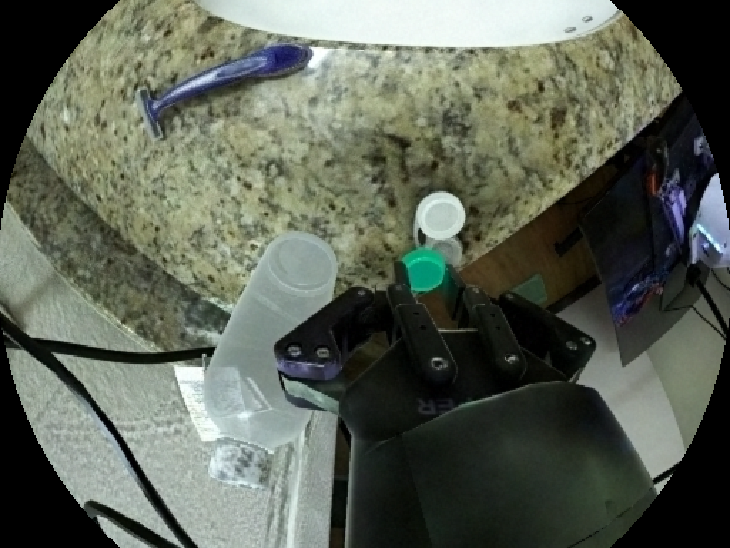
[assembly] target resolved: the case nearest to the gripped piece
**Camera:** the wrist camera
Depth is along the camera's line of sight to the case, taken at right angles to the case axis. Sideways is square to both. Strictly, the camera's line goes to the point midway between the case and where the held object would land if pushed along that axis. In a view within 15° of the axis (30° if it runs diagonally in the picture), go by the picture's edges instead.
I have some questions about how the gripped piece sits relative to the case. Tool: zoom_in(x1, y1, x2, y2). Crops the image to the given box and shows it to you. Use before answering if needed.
zoom_in(330, 160, 480, 310)
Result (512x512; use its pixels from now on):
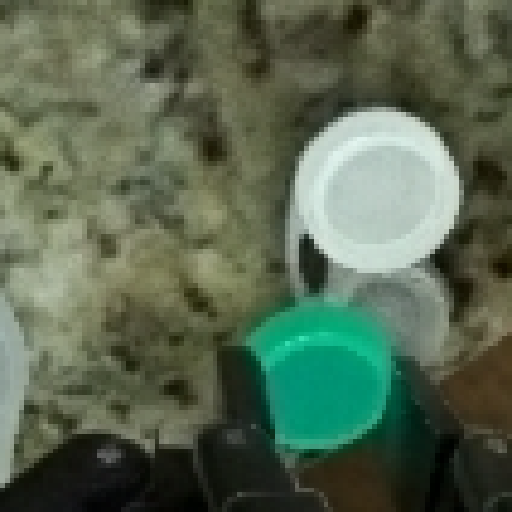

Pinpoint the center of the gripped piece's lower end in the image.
(314, 366)

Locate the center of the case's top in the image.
(387, 332)

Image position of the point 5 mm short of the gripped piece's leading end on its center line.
(317, 383)

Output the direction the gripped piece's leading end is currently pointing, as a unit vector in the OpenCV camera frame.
[0.04, -0.66, 0.75]

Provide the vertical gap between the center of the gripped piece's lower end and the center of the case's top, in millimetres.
9.2

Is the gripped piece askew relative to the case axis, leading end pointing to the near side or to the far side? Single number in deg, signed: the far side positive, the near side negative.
-0.4
